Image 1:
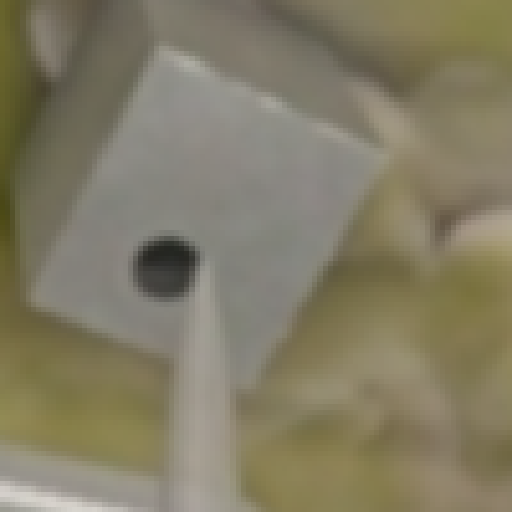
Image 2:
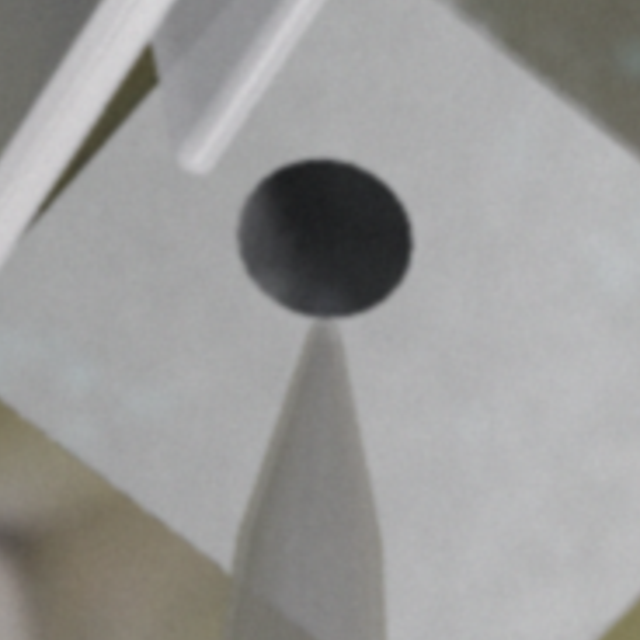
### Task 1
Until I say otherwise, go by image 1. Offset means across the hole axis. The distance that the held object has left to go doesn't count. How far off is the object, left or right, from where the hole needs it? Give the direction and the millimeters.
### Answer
6 mm right

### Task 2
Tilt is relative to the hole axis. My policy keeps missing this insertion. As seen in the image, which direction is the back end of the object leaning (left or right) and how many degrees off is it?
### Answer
Left, 7 degrees

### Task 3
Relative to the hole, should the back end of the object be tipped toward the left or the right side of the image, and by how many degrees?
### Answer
Toward the right side, 7 degrees

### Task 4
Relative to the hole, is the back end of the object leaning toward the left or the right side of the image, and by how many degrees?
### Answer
Toward the left side, 7 degrees

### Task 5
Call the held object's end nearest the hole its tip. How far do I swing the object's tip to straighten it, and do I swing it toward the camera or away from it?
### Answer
5°, toward the camera

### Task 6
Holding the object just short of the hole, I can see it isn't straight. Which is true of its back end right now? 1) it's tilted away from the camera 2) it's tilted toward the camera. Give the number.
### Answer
2
